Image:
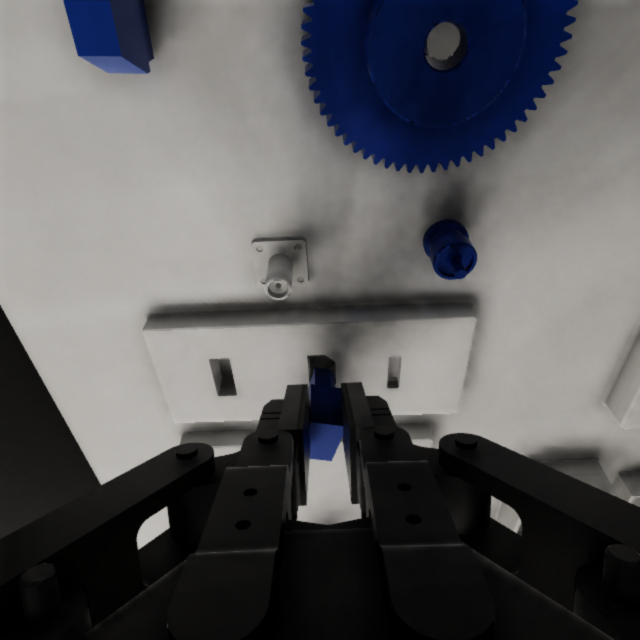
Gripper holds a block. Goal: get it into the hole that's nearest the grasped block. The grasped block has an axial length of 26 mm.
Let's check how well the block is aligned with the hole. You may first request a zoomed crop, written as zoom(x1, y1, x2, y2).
zoom(250, 320, 380, 450)
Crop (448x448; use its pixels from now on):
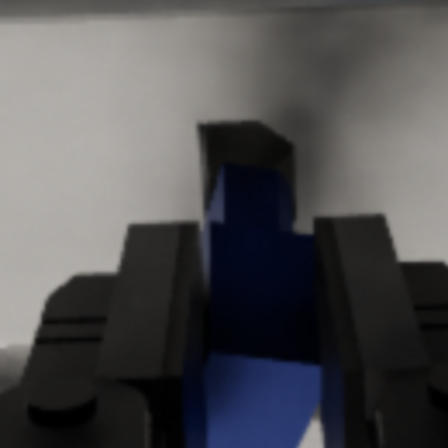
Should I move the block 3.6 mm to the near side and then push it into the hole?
Not yet. Tilt the block's tail end 4° to the near side, pivoting on its leading end. Then make that move, and guide it straight in.
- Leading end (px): (242, 217)
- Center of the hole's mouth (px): (248, 185)
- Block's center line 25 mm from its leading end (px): (247, 412)
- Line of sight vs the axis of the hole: 44°
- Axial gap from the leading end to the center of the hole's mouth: 1.2 mm
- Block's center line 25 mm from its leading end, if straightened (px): (245, 400)
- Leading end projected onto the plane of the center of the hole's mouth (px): (242, 209)
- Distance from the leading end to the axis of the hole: 3.7 mm
